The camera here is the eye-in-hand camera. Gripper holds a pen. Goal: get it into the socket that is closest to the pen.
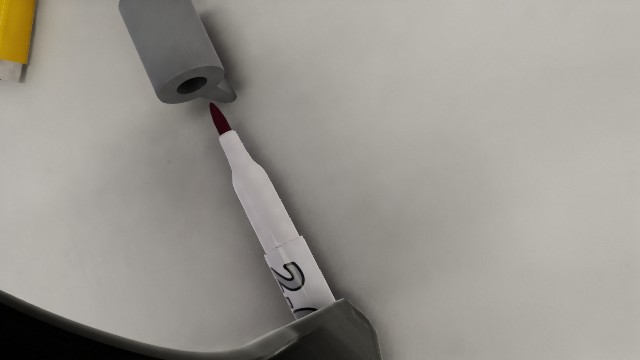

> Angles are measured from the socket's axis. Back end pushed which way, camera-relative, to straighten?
Toward the camera.
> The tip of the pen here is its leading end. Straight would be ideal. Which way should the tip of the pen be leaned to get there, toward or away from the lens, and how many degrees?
Away from the lens, 4°
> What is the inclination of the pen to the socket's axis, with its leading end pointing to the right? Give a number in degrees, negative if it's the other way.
-2
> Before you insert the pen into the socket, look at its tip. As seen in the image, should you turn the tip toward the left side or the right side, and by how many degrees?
The right side, 2 degrees
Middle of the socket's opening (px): (191,85)
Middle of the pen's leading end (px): (210,102)
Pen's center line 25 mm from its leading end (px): (255,190)
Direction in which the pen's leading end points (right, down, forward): [-0.46, -0.88, 0.11]
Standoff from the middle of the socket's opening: 5.9 mm
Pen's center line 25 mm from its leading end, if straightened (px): (251,190)
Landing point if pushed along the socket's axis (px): (201,82)
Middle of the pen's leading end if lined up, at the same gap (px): (201,105)
